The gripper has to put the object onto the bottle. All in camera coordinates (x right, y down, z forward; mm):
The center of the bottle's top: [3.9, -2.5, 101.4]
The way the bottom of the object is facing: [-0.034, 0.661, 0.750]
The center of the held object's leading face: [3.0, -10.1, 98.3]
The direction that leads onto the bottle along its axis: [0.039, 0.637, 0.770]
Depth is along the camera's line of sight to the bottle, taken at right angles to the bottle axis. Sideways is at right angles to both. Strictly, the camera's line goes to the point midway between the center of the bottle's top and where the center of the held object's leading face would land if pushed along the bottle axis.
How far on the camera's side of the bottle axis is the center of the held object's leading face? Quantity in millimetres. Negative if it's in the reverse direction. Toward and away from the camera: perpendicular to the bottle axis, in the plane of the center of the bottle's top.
-4
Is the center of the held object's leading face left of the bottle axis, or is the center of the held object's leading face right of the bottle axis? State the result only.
left
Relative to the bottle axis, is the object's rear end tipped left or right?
right
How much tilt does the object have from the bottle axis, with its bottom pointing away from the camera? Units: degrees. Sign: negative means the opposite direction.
-2
